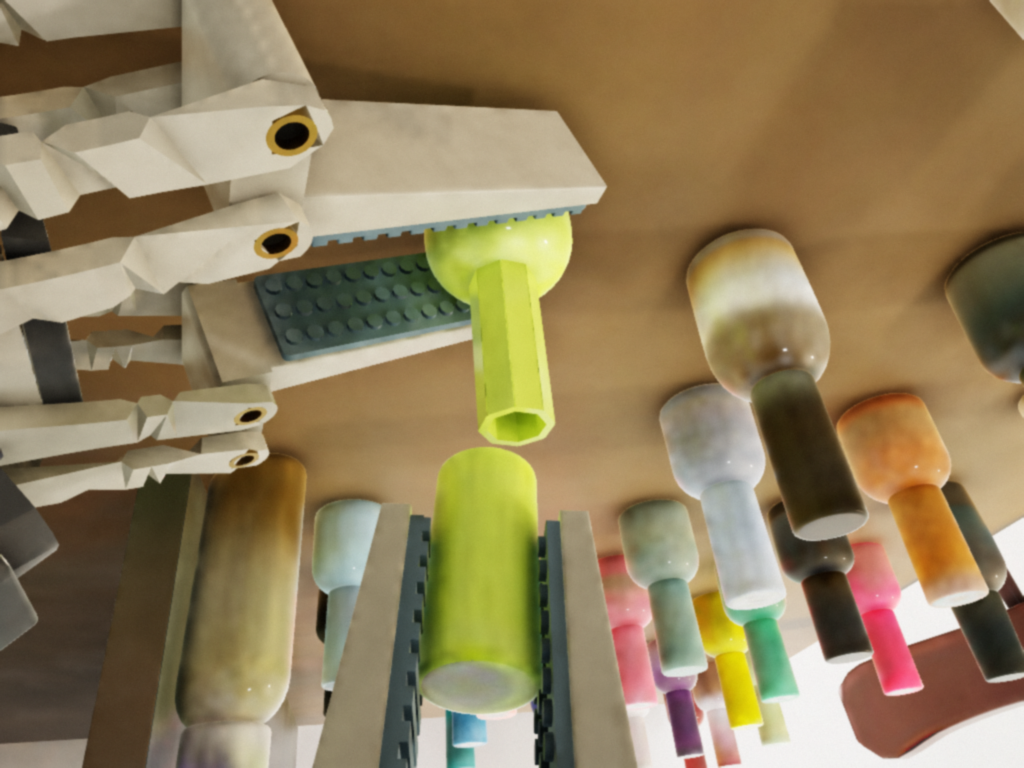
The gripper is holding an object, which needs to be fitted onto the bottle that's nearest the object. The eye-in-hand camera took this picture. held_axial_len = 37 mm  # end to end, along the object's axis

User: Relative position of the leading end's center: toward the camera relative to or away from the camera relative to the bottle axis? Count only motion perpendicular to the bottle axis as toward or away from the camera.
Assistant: Away

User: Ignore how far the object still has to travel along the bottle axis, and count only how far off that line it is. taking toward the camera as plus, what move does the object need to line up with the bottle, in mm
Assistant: +6.1 mm

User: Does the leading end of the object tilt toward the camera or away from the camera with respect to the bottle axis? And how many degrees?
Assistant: Away, 13°

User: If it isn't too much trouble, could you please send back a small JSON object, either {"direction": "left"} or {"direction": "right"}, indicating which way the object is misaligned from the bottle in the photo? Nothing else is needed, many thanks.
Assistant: {"direction": "left"}

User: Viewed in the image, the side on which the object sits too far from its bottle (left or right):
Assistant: Left

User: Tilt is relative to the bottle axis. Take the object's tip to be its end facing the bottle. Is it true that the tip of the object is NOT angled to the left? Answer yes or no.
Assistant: yes

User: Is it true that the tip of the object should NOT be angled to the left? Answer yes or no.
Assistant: no

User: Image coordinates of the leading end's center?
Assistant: (487, 478)

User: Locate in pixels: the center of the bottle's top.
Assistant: (516, 427)

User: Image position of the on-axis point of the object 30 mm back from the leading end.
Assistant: (480, 642)

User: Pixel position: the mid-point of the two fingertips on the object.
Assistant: (482, 564)

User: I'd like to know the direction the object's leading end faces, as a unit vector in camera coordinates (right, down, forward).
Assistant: [0.01, -0.67, 0.74]

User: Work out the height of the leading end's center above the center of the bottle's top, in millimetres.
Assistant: 5.8 mm

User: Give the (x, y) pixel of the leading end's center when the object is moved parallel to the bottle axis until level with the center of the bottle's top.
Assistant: (484, 448)
